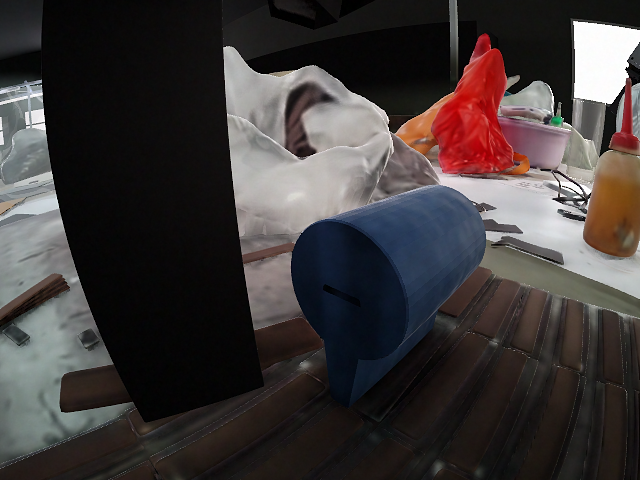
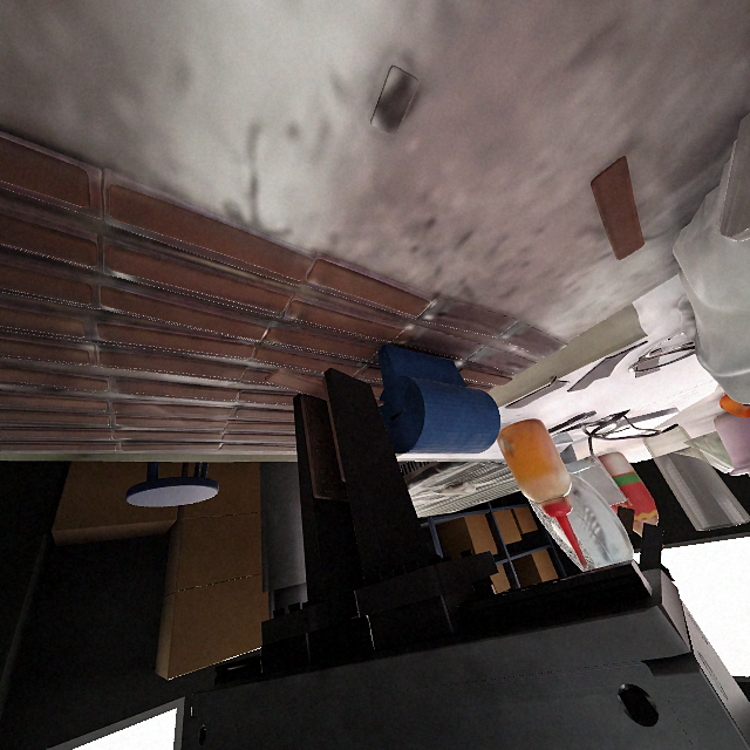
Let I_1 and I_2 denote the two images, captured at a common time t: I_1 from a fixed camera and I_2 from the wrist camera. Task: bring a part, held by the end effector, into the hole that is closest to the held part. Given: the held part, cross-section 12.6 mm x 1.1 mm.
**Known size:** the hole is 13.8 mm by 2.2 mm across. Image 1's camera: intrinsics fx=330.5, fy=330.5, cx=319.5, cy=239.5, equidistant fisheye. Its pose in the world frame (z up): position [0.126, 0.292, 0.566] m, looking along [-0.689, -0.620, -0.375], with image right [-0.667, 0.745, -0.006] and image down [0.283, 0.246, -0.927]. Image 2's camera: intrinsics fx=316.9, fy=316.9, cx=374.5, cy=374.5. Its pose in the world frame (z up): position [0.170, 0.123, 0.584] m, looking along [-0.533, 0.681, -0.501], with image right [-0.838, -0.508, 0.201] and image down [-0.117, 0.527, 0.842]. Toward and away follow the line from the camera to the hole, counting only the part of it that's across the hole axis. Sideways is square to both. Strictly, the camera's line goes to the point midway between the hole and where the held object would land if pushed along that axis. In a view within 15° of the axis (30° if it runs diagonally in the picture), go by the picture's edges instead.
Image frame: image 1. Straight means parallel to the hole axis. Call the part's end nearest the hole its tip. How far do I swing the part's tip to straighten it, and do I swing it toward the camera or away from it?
11°, away from the camera
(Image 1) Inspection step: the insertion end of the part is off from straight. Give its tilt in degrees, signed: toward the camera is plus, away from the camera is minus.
11°
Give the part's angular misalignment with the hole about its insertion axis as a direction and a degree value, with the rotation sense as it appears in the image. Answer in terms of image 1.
clockwise 5 deg
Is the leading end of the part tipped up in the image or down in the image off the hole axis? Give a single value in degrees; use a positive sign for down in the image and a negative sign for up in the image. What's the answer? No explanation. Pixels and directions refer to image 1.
12
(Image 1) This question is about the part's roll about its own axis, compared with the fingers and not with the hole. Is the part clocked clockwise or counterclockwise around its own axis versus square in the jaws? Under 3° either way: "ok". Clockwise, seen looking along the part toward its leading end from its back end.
clockwise
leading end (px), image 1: (313, 329)
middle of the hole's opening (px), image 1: (341, 294)
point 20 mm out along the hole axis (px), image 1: (285, 326)
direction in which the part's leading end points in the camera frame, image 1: [0.87, -0.17, 0.46]
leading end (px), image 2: (376, 407)
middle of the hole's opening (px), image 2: (398, 414)
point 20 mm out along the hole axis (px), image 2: (367, 411)
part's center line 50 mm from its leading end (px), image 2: (301, 384)
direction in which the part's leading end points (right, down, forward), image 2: [0.63, 0.27, 0.73]
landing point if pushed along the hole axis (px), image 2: (394, 409)
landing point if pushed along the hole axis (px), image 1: (345, 309)
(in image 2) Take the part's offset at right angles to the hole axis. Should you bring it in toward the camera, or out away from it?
In toward the camera
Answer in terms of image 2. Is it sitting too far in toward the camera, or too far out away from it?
Too far out away from it
